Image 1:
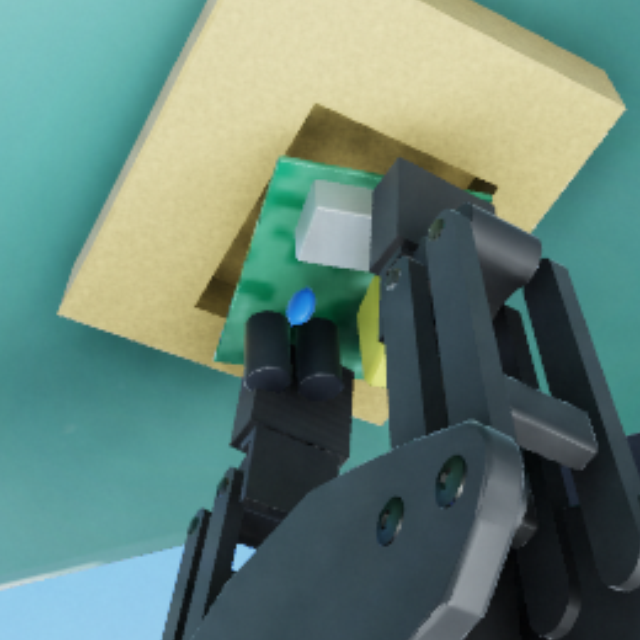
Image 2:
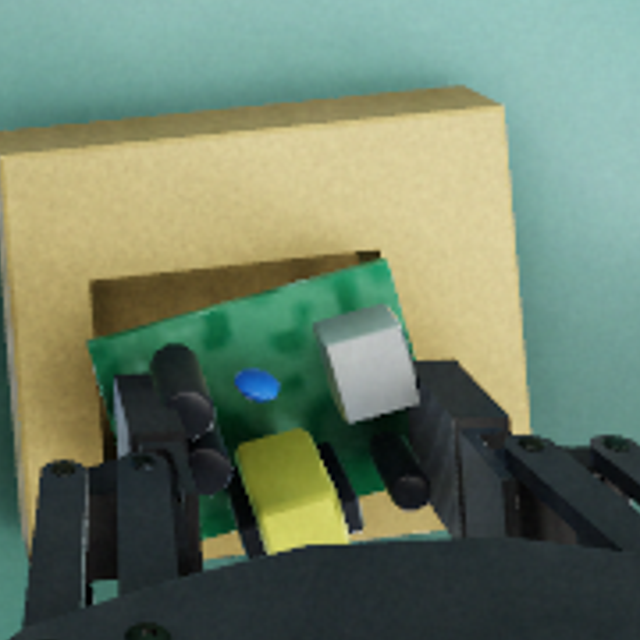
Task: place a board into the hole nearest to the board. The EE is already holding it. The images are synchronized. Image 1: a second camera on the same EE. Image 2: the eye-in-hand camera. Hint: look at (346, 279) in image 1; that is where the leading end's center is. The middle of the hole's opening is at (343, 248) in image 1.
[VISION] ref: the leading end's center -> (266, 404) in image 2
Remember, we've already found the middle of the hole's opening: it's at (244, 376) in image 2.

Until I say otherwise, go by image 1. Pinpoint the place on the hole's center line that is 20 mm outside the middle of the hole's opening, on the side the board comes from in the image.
(346, 321)

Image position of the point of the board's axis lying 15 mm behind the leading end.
(352, 346)

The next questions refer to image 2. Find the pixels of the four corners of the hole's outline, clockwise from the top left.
(89, 280), (380, 249), (398, 470), (107, 505)

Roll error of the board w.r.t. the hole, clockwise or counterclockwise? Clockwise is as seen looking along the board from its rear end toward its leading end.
Counterclockwise

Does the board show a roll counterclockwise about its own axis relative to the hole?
Yes

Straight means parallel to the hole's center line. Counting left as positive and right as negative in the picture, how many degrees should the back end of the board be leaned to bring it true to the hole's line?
-5°

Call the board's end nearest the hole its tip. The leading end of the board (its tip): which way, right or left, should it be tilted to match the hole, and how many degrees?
Left, 5°

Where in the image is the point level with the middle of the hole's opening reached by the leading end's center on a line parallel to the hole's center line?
(247, 376)

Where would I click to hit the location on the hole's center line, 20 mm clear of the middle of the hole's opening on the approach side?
(286, 439)

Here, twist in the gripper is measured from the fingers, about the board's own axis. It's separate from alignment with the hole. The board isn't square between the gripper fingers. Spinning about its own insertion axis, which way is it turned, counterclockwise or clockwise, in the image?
counterclockwise

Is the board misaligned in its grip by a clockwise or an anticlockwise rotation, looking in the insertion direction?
Anticlockwise

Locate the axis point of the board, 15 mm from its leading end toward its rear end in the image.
(291, 465)

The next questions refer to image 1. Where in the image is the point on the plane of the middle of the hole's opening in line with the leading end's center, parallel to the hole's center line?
(344, 246)

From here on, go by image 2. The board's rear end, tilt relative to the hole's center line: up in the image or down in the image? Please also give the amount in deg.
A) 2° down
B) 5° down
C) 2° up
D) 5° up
B

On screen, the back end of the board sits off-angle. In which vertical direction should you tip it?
Up

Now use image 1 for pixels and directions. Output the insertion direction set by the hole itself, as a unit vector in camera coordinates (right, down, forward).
[-0.09, -0.53, 0.85]
